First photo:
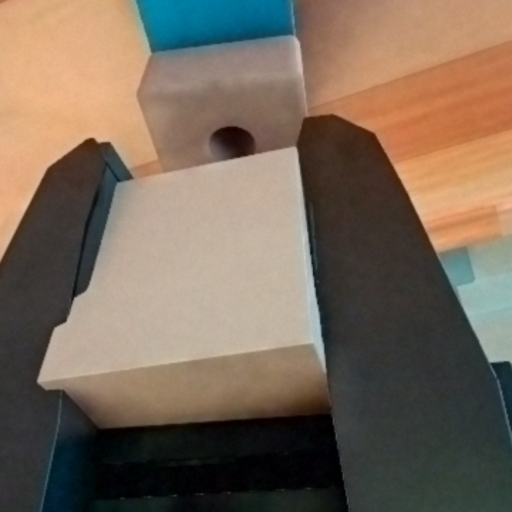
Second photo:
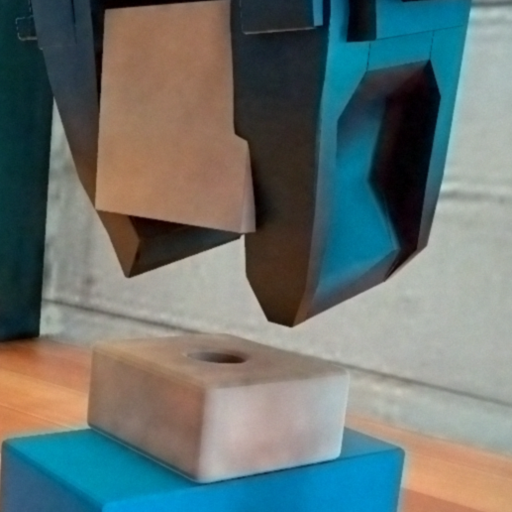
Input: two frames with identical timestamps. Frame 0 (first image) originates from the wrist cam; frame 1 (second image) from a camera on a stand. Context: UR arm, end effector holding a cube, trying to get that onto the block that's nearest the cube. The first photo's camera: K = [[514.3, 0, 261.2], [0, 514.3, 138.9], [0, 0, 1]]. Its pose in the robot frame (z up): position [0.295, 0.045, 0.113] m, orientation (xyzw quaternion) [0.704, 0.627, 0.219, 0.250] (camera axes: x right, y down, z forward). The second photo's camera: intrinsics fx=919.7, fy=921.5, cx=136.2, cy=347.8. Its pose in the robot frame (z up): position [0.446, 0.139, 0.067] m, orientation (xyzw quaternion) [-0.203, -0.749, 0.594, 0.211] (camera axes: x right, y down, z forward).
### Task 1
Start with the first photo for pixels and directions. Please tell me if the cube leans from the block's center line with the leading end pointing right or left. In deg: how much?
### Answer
left, 1°
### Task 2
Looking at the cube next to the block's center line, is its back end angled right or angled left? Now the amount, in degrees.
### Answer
right, 1°
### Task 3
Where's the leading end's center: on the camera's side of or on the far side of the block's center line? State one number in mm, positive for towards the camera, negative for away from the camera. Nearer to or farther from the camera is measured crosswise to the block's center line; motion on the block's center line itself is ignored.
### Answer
0
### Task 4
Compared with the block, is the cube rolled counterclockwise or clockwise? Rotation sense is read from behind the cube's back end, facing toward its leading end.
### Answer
counterclockwise
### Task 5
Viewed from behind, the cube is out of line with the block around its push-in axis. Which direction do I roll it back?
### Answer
Clockwise
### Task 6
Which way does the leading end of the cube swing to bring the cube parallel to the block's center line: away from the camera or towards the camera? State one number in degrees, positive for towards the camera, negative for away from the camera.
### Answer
-1
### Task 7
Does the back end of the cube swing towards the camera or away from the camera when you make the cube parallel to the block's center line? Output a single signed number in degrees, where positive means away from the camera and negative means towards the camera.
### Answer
-1
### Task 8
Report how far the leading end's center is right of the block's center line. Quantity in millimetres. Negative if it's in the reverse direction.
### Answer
0
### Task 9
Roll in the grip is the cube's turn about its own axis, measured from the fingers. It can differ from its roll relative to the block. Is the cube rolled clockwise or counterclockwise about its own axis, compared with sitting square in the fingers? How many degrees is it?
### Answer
counterclockwise, 6°
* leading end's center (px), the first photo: (224, 229)
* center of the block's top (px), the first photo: (231, 145)
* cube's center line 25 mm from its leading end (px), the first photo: (215, 388)
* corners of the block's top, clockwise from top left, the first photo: (131, 90), (302, 69), (316, 191), (173, 206)
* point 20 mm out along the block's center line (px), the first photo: (224, 224)
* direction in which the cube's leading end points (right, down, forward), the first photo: [-0.01, -0.65, 0.76]
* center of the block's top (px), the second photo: (218, 354)
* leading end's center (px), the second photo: (230, 218)
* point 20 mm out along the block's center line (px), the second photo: (230, 224)
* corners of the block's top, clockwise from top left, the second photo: (86, 339), (226, 330), (357, 370), (208, 386)
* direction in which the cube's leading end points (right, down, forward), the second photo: [-0.06, 0.97, 0.23]
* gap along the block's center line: 21 mm
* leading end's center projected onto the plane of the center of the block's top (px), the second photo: (217, 354)
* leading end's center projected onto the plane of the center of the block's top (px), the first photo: (231, 146)
